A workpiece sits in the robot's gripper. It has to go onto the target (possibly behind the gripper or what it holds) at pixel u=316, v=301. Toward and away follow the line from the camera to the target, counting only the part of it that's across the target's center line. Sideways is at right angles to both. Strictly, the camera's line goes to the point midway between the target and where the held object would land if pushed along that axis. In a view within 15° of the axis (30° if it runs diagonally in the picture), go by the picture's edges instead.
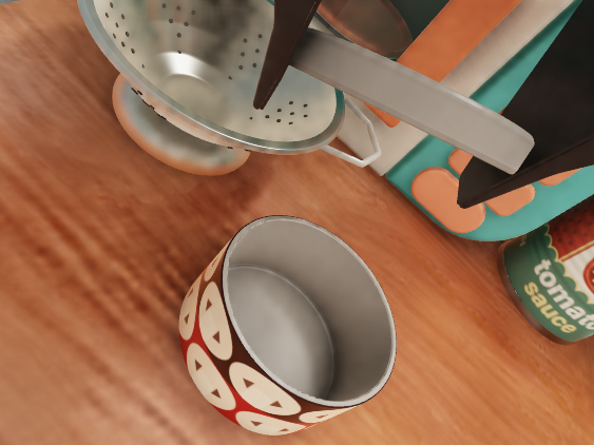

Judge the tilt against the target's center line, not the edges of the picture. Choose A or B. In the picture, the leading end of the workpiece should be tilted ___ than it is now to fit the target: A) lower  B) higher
B
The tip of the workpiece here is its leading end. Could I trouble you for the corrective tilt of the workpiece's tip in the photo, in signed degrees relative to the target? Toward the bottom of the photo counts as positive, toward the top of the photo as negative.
-19°
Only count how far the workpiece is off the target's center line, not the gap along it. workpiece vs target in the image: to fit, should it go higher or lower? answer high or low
low
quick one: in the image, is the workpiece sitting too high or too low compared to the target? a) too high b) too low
a
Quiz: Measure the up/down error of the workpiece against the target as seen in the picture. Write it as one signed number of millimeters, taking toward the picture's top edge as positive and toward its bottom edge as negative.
+24.2 mm
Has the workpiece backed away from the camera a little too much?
Yes
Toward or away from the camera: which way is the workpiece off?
Away from the camera
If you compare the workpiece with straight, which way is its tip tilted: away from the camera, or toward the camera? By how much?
Toward the camera, 22 degrees
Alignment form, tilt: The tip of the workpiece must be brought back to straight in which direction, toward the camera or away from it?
The tip must be brought back 22° away from the camera.
